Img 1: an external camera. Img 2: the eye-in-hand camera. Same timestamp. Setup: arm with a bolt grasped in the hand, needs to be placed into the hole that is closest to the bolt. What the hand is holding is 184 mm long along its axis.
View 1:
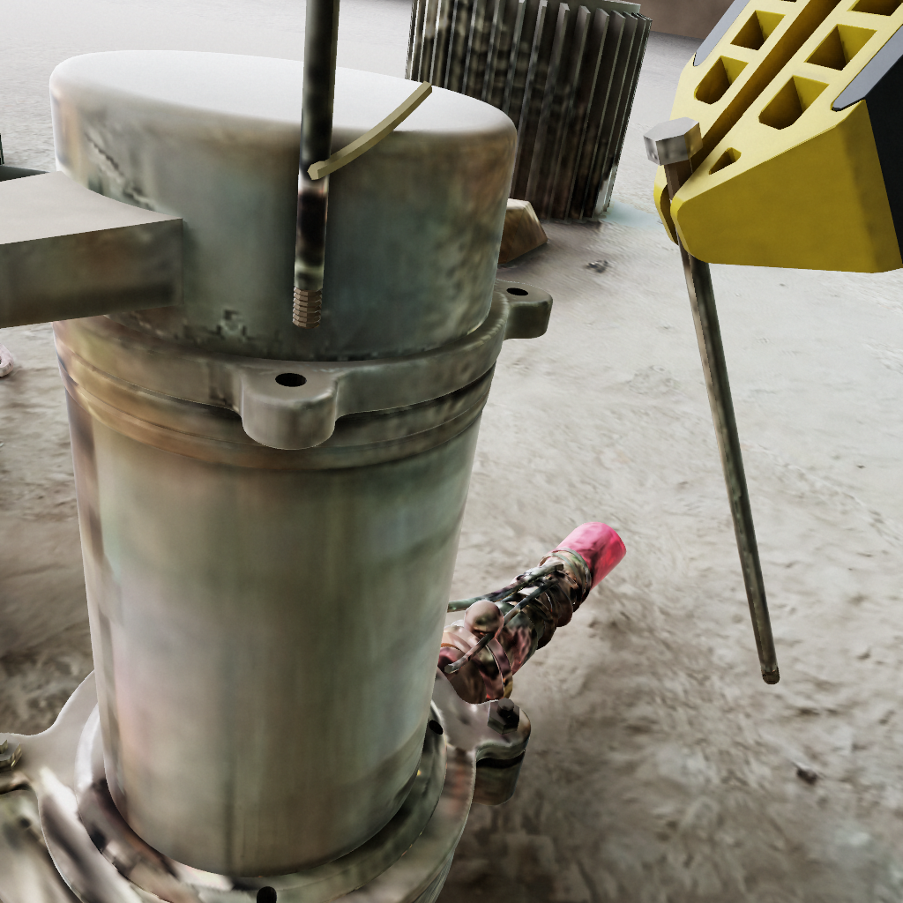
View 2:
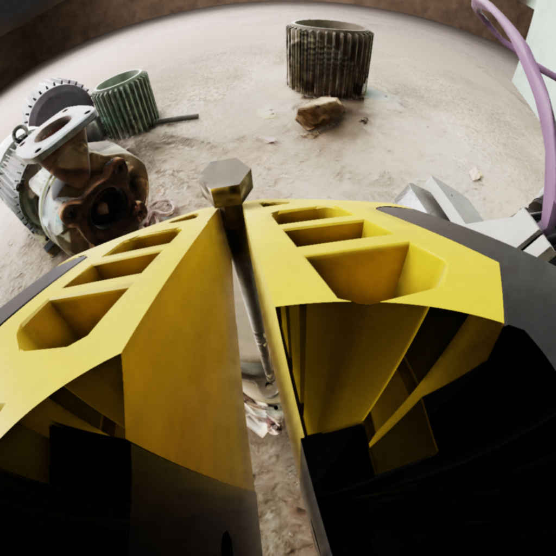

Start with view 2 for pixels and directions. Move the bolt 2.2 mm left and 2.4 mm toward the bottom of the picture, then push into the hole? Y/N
Yes. It's already straight, so go ahead.
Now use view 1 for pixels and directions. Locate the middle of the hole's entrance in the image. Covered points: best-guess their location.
(290, 380)
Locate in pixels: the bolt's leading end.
(306, 324)
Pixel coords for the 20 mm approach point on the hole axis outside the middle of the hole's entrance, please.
(295, 280)
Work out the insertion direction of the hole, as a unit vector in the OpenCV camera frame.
[-0.14, 0.85, 0.51]
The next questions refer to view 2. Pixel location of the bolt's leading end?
(271, 380)
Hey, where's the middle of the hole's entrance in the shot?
(268, 385)
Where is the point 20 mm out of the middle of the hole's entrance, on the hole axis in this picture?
(267, 380)
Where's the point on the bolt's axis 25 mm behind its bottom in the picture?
(269, 372)
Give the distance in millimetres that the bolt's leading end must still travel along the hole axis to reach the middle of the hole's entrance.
10.8 mm
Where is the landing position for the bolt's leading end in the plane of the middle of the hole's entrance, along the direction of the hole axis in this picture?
(271, 382)
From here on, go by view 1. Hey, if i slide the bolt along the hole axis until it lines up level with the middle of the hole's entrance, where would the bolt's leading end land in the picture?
(303, 375)
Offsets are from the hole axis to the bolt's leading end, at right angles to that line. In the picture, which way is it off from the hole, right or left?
right
